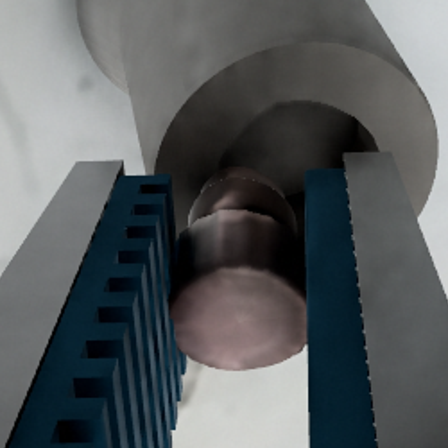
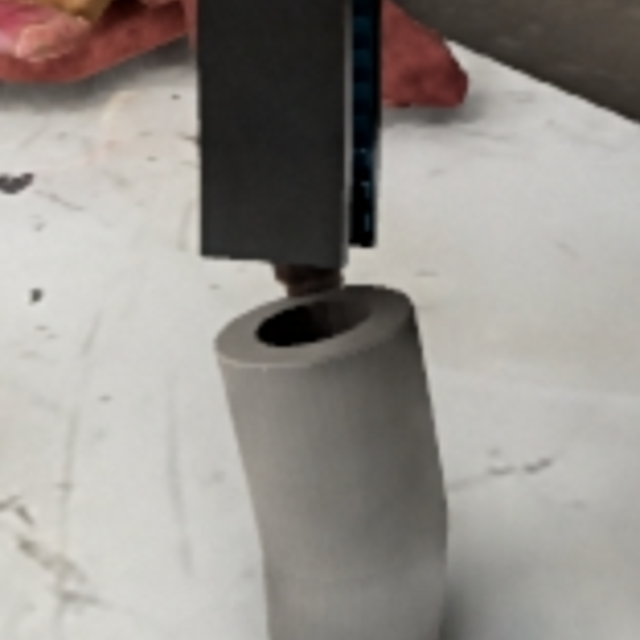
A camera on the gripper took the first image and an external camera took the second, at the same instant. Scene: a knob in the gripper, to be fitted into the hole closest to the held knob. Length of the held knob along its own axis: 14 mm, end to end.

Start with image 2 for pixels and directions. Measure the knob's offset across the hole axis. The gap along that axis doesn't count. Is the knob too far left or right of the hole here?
right

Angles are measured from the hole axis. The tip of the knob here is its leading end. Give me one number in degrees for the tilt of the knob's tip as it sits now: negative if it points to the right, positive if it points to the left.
-3°

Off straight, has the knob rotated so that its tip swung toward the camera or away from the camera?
Toward the camera

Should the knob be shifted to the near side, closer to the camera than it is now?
Yes

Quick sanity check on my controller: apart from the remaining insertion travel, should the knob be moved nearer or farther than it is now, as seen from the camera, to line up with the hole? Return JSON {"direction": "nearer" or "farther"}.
{"direction": "nearer"}

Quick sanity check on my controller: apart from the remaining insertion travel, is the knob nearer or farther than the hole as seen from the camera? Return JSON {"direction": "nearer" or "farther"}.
{"direction": "farther"}
